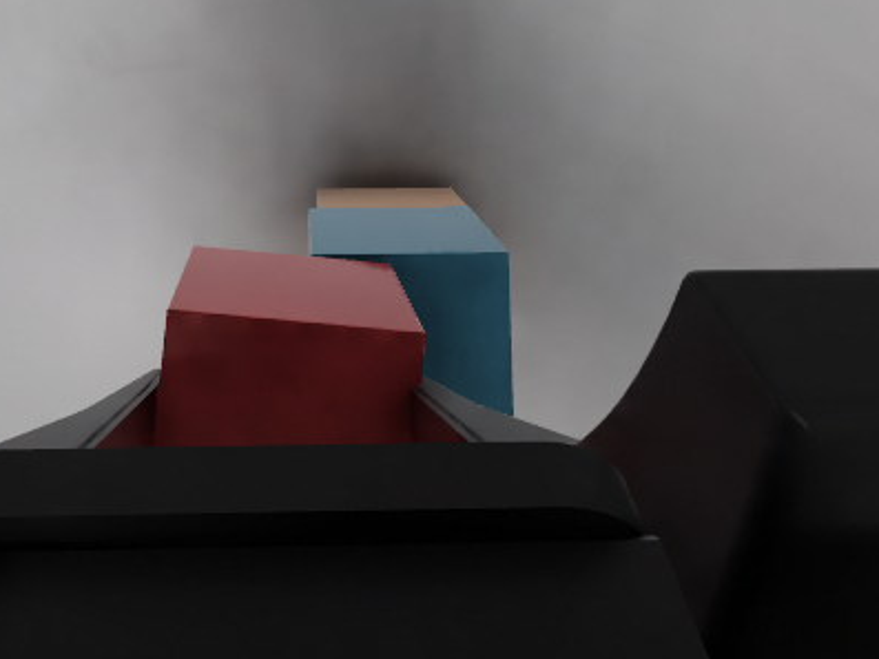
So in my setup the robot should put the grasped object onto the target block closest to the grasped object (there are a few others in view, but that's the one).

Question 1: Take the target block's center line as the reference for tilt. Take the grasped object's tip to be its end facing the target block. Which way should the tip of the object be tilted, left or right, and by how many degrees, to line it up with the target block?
Right, 2 degrees
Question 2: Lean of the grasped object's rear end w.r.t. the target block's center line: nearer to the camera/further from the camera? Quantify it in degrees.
2° nearer
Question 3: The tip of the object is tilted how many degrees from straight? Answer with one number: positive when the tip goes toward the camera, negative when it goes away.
-2°
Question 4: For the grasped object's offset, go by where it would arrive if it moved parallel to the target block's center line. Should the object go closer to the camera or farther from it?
Farther
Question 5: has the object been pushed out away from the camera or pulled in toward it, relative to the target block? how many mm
pulled in toward the camera, 4 mm
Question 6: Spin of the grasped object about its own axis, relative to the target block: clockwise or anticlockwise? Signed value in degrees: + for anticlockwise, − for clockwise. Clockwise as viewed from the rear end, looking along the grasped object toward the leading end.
-6
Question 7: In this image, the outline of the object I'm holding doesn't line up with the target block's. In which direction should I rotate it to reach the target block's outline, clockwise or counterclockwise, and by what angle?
Counterclockwise, 6°.
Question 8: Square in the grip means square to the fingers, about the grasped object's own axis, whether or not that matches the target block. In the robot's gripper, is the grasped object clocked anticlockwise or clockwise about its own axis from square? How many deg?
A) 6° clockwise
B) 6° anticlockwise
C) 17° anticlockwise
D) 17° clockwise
A
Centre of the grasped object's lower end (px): (282, 357)
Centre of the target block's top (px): (412, 355)
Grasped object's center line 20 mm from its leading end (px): (283, 401)
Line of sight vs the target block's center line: 23°
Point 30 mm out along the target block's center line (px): (436, 431)
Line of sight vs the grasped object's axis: 20°
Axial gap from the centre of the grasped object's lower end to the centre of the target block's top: 2 mm
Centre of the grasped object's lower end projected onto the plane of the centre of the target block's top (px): (282, 353)
